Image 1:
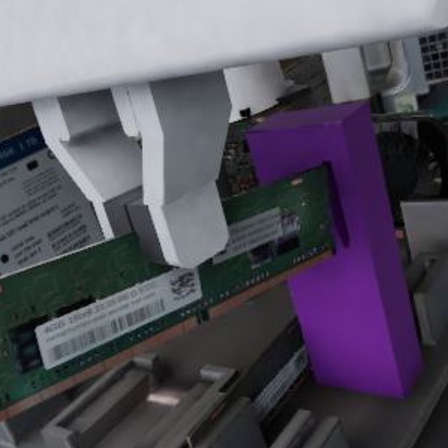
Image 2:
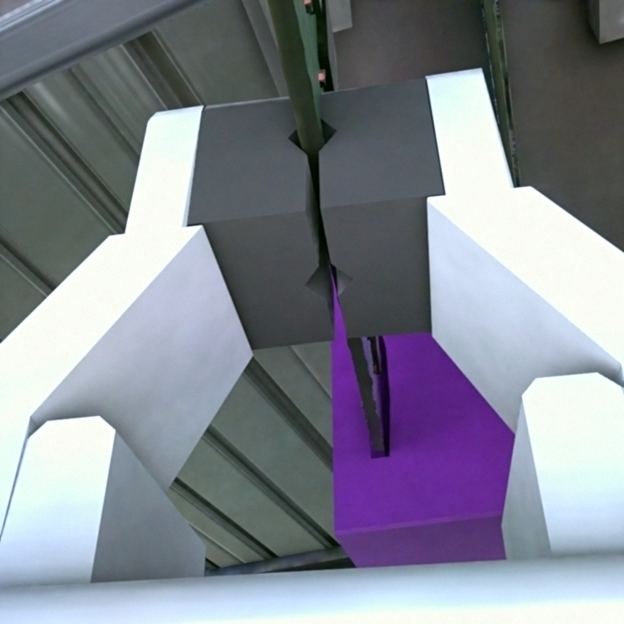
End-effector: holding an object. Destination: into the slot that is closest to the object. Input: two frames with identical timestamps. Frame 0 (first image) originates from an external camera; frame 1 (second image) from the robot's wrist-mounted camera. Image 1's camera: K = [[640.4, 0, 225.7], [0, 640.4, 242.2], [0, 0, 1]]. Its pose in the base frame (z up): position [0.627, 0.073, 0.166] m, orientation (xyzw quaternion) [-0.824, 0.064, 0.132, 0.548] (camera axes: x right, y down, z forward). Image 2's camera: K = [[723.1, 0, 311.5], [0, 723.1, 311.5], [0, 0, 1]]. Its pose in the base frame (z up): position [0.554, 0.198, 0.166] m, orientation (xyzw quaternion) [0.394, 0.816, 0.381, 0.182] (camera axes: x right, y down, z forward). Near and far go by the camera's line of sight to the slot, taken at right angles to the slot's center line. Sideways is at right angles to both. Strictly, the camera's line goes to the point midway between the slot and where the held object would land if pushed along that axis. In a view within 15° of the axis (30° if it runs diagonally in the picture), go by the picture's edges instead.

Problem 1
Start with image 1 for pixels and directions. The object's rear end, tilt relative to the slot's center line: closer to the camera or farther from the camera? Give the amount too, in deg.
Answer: 1° farther
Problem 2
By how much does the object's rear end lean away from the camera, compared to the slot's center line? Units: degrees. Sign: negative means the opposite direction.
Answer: +1
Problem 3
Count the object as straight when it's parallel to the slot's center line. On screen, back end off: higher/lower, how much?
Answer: Higher, 13°
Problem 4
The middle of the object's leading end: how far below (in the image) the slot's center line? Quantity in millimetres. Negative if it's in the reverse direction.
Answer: -0.4
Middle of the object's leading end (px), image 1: (329, 210)
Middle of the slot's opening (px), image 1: (336, 205)
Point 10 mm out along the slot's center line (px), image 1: (322, 218)
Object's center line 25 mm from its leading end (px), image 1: (279, 231)
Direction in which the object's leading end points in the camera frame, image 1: [0.72, -0.29, 0.63]
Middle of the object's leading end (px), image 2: (372, 370)
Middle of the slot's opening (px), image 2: (377, 380)
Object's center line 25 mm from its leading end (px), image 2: (360, 302)
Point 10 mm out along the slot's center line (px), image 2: (364, 350)
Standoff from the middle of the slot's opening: 4.1 mm
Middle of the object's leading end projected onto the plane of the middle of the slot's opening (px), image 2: (377, 382)
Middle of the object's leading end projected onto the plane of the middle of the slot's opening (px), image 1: (335, 204)
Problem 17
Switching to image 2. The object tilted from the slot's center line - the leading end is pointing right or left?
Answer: Left
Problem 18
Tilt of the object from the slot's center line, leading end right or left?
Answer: Left
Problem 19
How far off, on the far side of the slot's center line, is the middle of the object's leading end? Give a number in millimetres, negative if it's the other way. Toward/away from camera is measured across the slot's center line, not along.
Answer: -0.4
